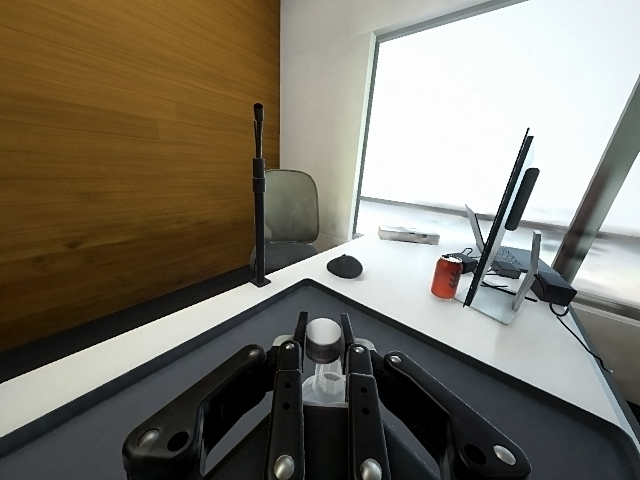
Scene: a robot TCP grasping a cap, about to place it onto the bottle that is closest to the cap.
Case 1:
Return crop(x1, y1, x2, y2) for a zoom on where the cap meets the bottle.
crop(260, 330, 370, 440)
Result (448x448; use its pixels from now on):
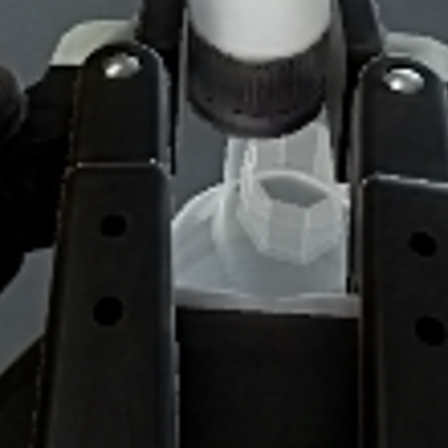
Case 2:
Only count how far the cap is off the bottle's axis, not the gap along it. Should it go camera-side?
No.
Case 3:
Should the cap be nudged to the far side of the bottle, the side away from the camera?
Yes
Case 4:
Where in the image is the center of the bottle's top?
[296, 162]
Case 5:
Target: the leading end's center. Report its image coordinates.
[254, 73]
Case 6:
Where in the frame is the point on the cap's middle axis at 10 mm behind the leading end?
[257, 29]
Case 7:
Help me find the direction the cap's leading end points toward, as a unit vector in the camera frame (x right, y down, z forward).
[-0.05, 0.94, 0.34]
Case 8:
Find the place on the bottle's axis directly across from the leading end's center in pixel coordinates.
[309, 49]
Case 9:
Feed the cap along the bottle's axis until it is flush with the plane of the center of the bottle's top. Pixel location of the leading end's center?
[243, 190]
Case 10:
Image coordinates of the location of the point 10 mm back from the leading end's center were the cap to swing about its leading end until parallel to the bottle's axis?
[258, 28]
